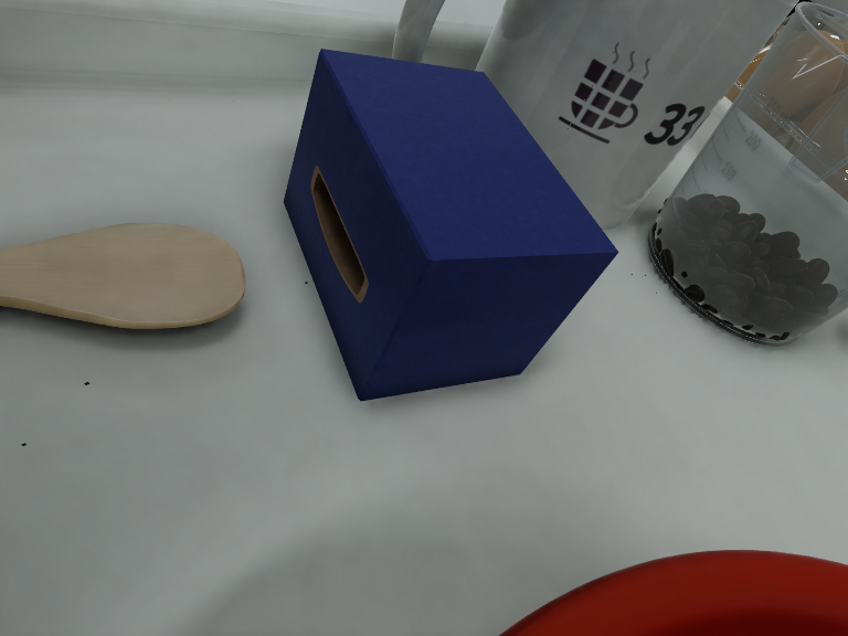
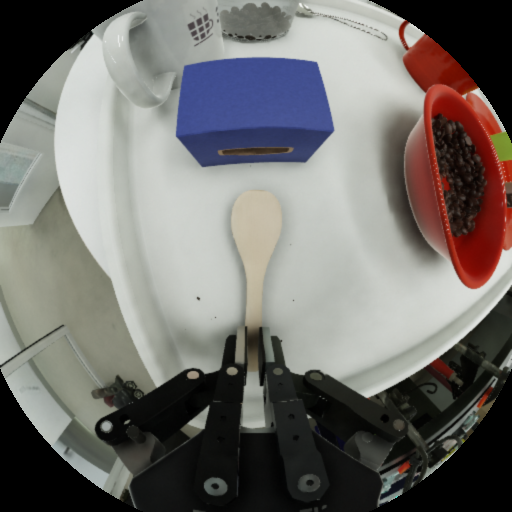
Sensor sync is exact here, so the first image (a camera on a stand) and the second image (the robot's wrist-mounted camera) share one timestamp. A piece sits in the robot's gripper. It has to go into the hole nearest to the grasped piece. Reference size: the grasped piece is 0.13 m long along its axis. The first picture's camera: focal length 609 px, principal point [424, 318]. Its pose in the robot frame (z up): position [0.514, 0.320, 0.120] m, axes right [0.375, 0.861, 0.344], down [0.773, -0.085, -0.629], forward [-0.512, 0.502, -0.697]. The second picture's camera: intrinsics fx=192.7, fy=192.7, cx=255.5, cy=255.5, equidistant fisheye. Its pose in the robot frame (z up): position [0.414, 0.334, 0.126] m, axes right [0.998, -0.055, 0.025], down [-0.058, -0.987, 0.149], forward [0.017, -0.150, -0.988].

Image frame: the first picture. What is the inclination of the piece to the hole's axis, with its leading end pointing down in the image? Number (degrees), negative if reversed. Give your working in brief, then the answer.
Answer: Leading end at [244, 274]
30 mm back along its center line: [97, 276]
If it were straight, that would be at [98, 281]
The difference has a component of 5.2 px up in the image
At about 4.81 px/mm, that's 5.2 / 4.81 = 1.1 mm
Its tail end leans asin(1.1 / 30) = 2° that way, so its leading end points down in the image
Answer: +2

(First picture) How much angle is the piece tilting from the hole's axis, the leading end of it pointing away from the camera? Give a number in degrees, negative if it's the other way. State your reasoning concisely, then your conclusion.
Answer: If it were straight, the piece would be seen about 76° from end-on
It's seen about 81° from end-on
Its tail end leans 81 - 76 = 5° away from the camera, so its leading end points towards the camera
Answer: -5

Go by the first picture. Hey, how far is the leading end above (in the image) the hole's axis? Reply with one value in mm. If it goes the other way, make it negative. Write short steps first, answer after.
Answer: Leading end at [244, 274], hole at [335, 235]
Gap along the axis ≈ 19.7 mm
Pushed straight in, it lands at [324, 270]
Its miss has a component of 34.9 px down in the image
Scale that way ≈ 4.17 px/mm
Offset = 34.9 / 4.17 = 8.4 mm
Answer: -8.4

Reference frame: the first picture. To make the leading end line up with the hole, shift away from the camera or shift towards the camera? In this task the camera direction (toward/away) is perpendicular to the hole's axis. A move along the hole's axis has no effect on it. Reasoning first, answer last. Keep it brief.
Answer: The first picture: leading end at [244, 274], hole at [335, 235]
The second picture: leading end at [257, 189], hole at [255, 151]
Let g be the gap along the axis, d the offset away from the first picture's camera, and s the offset downward in the first picture
s ≈ 8.4 mm
In the first picture it looks 21.2 mm out along the axis: 0.92 g + 0.38 d - 0.01 s = 21.2
In the second picture it looks -0.1 mm across the axis (right is positive): -0.72 d + 0.69 s = -0.1
Solving: g = 19.8 mm, d = 8.2 mm
Answer: towards
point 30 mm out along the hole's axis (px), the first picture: [202, 237]
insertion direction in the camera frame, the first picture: [0.86, -0.08, 0.50]
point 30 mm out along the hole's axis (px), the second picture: [258, 204]
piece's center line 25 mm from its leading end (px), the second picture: [256, 232]
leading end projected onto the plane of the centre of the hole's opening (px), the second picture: [255, 158]

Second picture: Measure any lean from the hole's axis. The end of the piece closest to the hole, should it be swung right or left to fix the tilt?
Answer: It should be swung left.

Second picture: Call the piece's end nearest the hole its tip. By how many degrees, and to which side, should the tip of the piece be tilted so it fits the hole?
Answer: 5° to the left
